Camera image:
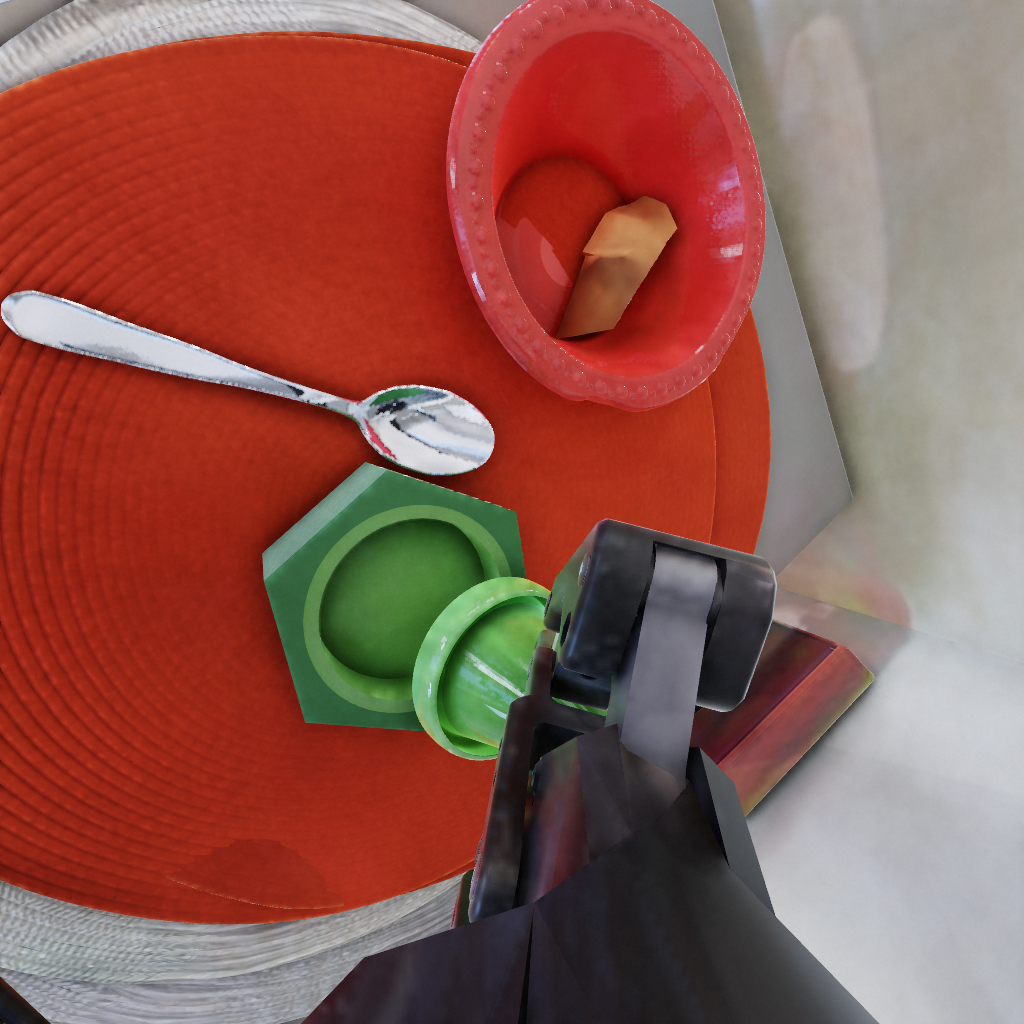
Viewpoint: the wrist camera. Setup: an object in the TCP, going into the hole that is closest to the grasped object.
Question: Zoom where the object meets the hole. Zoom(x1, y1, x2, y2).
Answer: zoom(240, 380, 690, 830)
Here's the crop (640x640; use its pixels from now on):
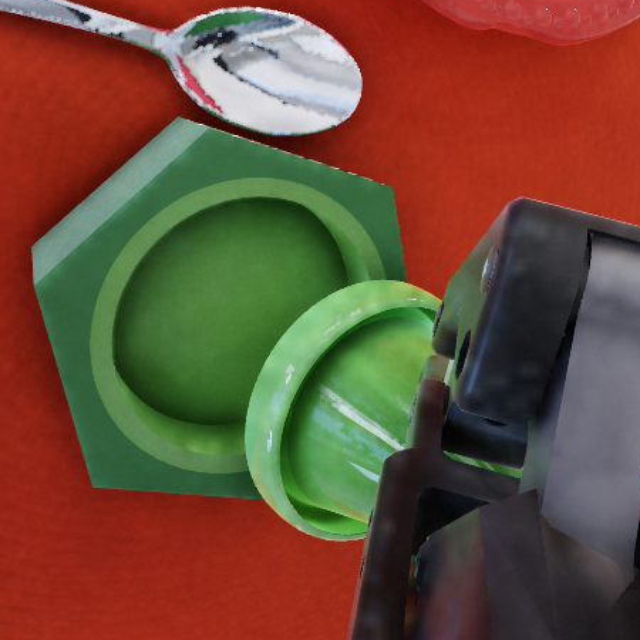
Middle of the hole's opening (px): (252,328)
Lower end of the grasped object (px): (360,401)
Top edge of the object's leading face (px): (362,280)
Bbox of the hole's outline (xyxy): [112, 196, 372, 454]
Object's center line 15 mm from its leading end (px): (391,425)
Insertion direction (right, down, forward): [-0.44, -0.16, 0.88]
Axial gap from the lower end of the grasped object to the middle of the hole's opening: 11 mm
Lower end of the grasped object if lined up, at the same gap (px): (264,342)
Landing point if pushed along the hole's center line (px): (345,385)
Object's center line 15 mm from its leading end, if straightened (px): (383,425)
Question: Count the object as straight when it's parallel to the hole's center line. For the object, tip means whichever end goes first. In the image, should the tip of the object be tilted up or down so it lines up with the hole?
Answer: down
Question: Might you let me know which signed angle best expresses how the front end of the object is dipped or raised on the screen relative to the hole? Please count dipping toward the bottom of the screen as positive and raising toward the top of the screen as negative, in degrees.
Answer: -2°
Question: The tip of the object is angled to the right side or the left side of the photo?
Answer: It is angled to the left side.
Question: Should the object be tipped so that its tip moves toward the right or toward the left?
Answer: Its tip should move toward the right.
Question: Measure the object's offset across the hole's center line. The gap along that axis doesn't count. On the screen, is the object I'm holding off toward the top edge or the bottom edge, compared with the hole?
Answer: bottom
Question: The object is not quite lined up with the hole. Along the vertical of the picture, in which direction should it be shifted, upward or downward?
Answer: Upward
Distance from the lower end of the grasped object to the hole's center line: 34 mm
